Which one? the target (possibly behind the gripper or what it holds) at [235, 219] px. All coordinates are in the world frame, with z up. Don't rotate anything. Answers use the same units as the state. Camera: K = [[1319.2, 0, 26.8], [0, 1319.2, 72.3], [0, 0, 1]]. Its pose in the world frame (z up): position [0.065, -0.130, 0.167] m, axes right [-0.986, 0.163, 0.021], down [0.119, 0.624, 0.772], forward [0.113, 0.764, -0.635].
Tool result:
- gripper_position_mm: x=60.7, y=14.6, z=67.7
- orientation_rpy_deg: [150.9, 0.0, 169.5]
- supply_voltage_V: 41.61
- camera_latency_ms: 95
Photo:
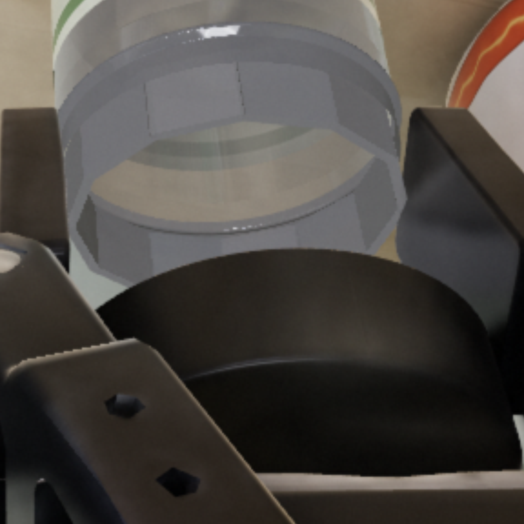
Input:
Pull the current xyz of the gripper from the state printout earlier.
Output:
x=60.7, y=14.6, z=67.7
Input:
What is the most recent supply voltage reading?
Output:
41.61 V
